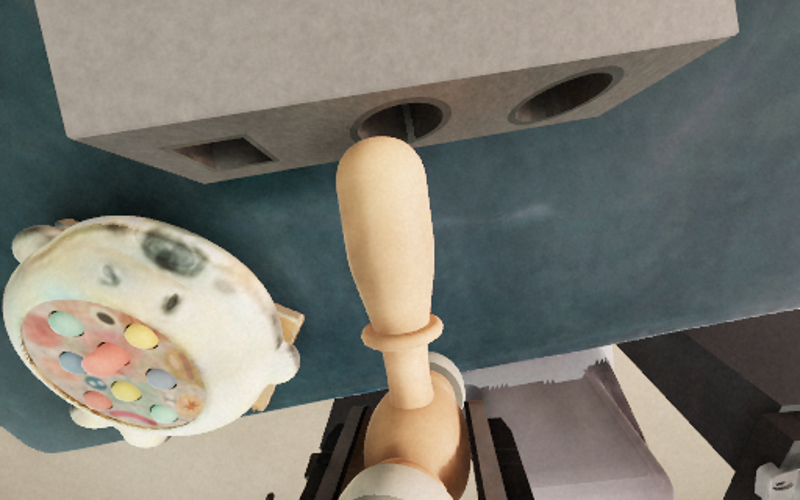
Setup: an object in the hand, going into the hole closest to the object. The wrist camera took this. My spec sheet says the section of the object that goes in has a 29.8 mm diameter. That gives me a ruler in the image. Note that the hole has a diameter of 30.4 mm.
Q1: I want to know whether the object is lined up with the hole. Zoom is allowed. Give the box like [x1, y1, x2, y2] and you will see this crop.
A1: [90, 20, 560, 490]
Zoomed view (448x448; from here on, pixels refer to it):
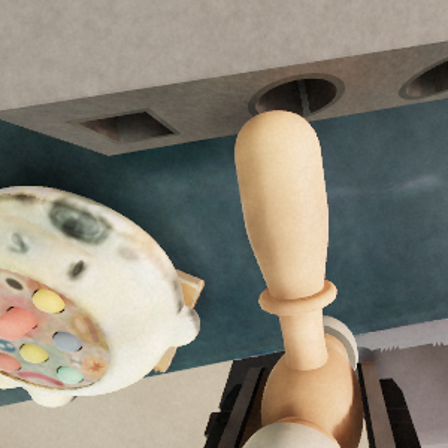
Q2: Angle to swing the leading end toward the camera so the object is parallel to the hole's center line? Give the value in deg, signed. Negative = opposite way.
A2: 0
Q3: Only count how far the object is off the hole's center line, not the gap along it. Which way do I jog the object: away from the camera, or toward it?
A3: away
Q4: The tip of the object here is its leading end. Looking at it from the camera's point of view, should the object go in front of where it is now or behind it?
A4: behind
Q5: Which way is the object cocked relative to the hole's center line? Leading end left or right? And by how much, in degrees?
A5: Right, 3°
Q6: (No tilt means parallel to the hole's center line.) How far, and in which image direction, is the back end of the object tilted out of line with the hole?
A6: 3° to the left
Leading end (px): (272, 115)
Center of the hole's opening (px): (296, 101)
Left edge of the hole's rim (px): (256, 110)
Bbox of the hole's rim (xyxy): [255, 78, 336, 118]
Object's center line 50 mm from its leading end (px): (292, 255)
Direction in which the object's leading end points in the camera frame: [-0.14, -0.99, -0.04]
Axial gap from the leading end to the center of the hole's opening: 6 mm
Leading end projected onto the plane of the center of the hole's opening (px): (269, 99)
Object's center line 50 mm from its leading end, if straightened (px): (299, 254)
